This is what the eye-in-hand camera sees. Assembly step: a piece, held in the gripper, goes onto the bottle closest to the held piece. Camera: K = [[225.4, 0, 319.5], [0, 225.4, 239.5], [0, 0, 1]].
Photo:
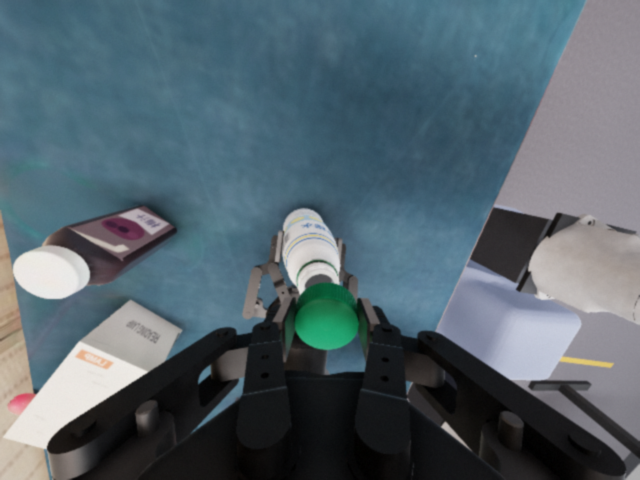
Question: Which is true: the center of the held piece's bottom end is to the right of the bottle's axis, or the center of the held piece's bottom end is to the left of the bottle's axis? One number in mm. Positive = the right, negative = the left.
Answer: 0.9

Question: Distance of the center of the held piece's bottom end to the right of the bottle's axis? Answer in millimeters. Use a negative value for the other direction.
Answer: 0.9

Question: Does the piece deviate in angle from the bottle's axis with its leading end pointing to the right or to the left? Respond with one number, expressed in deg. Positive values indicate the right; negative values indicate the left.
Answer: 10

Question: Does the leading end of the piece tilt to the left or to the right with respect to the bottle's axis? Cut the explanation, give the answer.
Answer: Right

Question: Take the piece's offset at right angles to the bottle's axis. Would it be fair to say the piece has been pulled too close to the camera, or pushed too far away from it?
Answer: pulled

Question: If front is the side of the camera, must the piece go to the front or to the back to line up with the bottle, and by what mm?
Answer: To the back, 3.9 mm.

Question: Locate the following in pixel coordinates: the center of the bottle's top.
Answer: (319, 288)

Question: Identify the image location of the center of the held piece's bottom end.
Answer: (326, 308)

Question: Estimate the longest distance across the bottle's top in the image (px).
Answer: 41 px

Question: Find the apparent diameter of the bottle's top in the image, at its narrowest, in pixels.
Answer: 35 px

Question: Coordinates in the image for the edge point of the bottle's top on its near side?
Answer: (314, 270)

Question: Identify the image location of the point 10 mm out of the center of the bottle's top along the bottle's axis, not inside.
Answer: (321, 294)

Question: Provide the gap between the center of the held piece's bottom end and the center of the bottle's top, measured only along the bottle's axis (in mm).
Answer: 33.7 mm

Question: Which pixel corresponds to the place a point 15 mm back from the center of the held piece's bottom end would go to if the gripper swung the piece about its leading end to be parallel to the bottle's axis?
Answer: (330, 322)

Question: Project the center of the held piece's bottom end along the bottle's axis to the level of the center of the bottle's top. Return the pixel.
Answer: (319, 283)
